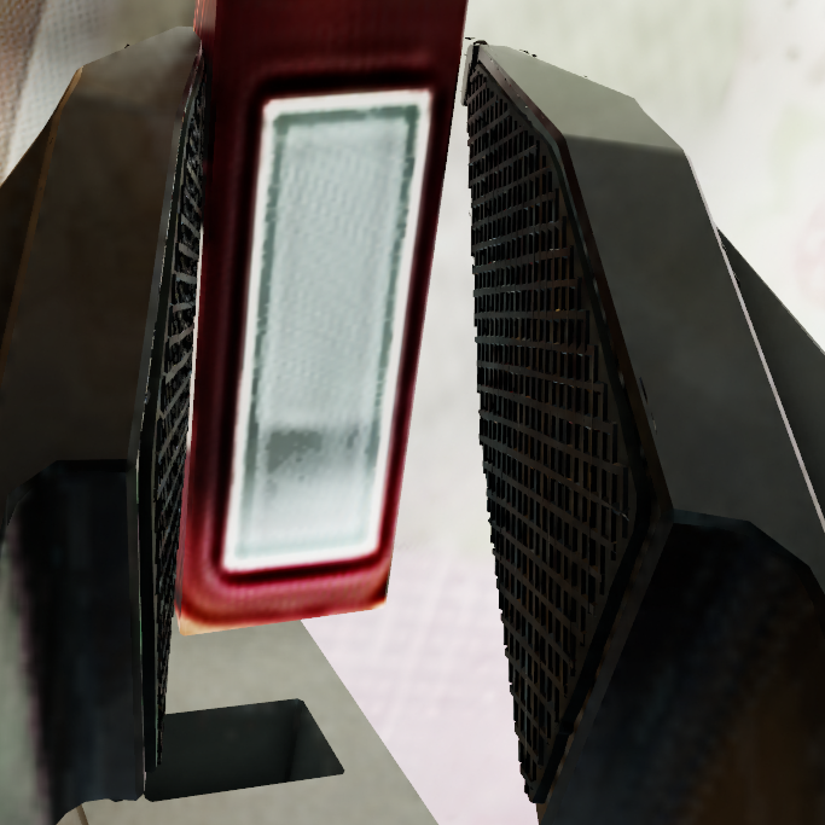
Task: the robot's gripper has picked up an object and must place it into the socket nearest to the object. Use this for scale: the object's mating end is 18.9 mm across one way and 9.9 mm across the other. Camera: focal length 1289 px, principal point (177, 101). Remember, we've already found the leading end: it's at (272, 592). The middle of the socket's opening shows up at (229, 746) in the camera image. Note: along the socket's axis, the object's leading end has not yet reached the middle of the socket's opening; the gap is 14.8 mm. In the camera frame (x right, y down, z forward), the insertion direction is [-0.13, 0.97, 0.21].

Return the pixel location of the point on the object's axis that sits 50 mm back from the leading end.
(311, 87)

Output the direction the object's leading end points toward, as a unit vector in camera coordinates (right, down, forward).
[-0.03, 0.93, 0.38]

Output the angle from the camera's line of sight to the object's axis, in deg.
47°

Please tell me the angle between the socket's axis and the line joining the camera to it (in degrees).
52°

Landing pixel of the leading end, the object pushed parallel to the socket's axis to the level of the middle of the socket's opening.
(249, 731)

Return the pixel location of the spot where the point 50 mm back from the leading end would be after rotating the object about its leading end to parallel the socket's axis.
(359, 62)

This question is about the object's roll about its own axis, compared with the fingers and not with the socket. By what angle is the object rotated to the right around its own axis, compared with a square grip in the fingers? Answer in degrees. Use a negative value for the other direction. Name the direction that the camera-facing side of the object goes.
13

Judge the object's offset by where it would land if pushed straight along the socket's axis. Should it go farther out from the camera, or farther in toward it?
Farther in toward the camera, 2.6 mm.

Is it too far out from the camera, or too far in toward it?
Too far out from the camera, 2.6 mm.

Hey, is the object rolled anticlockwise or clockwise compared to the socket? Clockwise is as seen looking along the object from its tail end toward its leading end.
clockwise

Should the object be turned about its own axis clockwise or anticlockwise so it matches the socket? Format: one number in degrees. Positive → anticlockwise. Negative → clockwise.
9

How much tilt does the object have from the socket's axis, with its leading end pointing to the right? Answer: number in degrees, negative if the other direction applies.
4

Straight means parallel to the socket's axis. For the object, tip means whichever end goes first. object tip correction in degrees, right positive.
-4

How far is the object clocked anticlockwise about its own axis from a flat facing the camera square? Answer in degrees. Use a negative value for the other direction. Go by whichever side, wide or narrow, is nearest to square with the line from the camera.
16

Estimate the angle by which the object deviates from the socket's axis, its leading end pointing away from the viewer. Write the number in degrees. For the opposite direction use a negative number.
11

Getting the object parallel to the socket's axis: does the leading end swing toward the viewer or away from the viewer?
toward
